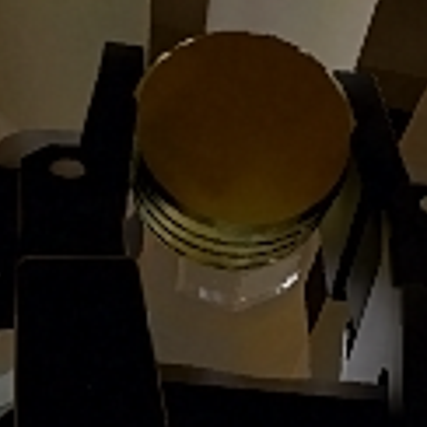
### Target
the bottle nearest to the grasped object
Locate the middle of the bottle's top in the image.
x=237, y=199
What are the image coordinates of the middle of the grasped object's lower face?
x=230, y=173
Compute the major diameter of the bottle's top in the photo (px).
186 px
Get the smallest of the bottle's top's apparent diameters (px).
150 px
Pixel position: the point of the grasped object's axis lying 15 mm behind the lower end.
x=242, y=131
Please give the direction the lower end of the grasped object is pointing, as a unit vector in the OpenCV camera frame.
[-0.09, 0.38, 0.92]
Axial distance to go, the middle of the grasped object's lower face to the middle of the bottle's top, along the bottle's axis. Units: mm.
6.5 mm
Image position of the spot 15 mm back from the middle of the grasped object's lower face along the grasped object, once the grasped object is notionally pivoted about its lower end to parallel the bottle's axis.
x=241, y=116
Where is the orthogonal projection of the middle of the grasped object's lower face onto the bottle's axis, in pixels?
x=242, y=178
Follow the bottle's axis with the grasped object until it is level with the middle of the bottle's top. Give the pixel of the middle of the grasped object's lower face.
x=226, y=195
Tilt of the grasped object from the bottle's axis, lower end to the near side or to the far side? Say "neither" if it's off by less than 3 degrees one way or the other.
Far side
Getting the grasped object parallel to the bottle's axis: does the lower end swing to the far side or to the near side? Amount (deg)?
Near side, 11 degrees
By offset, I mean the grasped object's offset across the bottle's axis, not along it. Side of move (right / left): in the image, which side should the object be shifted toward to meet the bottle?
Right
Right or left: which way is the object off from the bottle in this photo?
It's off to the left.
